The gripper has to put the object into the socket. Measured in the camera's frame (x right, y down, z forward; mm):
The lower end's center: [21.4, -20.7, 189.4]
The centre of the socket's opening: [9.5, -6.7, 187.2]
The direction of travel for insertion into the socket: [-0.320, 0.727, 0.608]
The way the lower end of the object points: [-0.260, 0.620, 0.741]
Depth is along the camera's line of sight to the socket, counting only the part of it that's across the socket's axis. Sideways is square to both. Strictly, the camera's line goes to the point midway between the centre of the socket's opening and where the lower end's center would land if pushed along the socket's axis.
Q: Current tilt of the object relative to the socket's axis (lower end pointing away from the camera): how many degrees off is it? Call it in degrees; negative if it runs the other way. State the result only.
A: 10.4

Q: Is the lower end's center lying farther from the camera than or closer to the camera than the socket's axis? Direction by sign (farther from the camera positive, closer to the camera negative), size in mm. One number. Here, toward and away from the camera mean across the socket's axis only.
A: 12.7

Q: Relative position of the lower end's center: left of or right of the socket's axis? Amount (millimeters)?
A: right, 4.6 mm
